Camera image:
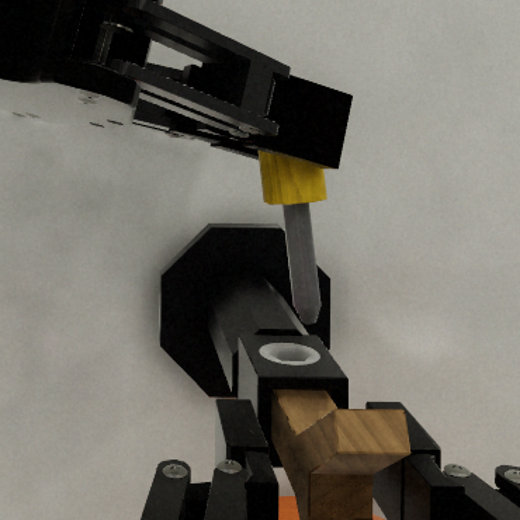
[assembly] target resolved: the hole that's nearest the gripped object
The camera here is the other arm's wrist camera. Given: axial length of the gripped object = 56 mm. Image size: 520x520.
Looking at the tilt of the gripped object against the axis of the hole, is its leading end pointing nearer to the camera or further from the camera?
nearer
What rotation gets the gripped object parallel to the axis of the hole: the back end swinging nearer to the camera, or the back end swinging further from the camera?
nearer
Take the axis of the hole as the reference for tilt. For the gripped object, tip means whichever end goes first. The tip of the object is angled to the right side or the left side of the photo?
It is angled to the right side.
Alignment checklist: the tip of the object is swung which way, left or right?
right
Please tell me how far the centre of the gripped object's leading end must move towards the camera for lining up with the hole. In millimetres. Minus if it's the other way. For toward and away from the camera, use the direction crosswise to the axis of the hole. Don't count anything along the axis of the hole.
-0.2
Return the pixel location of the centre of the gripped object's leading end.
(309, 323)
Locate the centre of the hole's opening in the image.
(289, 353)
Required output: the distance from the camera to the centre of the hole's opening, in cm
22.3 cm
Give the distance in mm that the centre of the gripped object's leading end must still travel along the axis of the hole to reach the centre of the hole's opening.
7.6 mm
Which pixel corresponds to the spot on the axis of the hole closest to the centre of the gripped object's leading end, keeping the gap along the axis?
(289, 321)
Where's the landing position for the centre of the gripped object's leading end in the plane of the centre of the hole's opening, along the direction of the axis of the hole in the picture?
(308, 355)
